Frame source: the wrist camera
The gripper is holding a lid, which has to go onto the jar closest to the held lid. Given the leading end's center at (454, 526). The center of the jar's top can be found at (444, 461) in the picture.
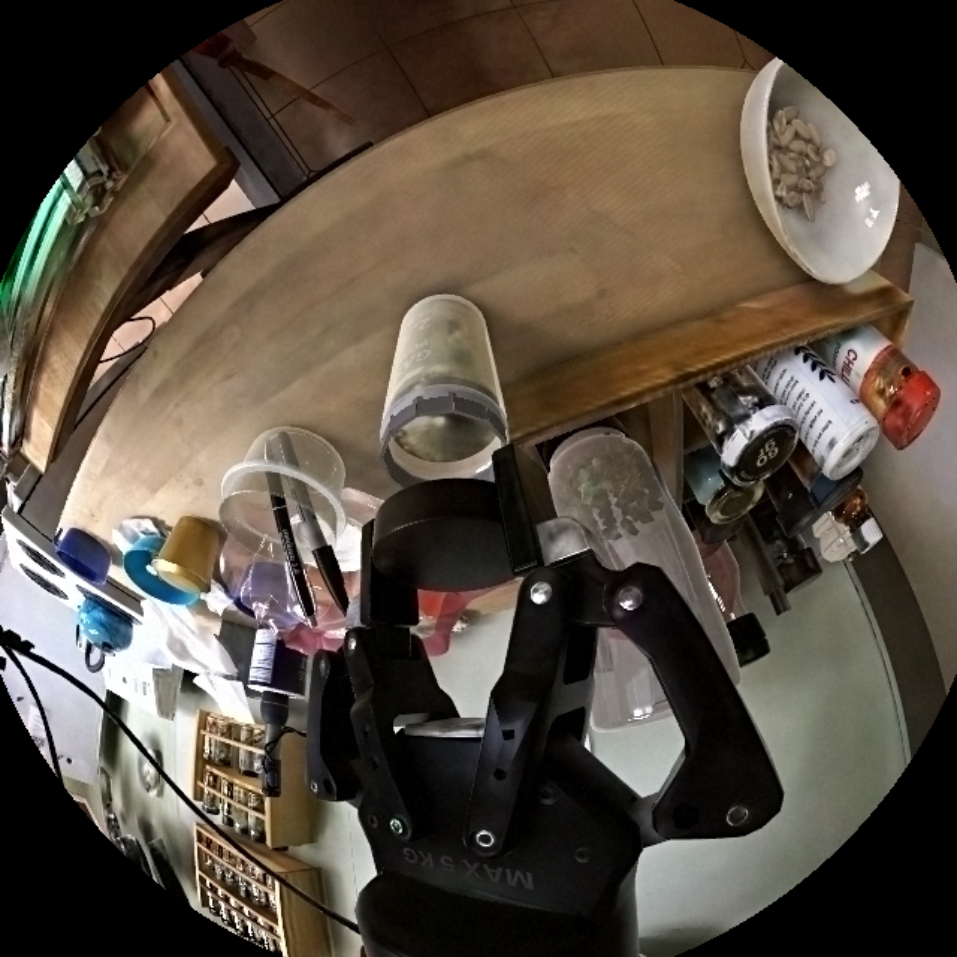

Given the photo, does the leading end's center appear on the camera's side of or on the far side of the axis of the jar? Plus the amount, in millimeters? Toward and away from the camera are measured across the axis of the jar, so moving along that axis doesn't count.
Far side, 7.2 mm
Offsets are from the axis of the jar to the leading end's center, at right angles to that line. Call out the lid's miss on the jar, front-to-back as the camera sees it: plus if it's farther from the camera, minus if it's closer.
+7.2 mm
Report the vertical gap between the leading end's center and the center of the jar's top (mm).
23.0 mm
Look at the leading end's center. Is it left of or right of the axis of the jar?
Right
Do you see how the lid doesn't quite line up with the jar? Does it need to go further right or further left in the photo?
It needs to go further left.
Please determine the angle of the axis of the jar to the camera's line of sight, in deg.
45.1°
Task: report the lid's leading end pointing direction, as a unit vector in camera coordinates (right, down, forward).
[-0.06, -0.78, 0.63]
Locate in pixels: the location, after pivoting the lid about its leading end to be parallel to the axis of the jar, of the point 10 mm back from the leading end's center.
(455, 553)
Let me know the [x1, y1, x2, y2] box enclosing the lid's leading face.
[374, 477, 533, 560]
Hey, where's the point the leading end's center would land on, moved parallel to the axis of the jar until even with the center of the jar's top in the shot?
(452, 475)
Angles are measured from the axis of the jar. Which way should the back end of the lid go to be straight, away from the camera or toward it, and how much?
Toward the camera, 3.0 degrees.
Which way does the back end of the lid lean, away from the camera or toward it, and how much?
Away from the camera, 3.0 degrees.
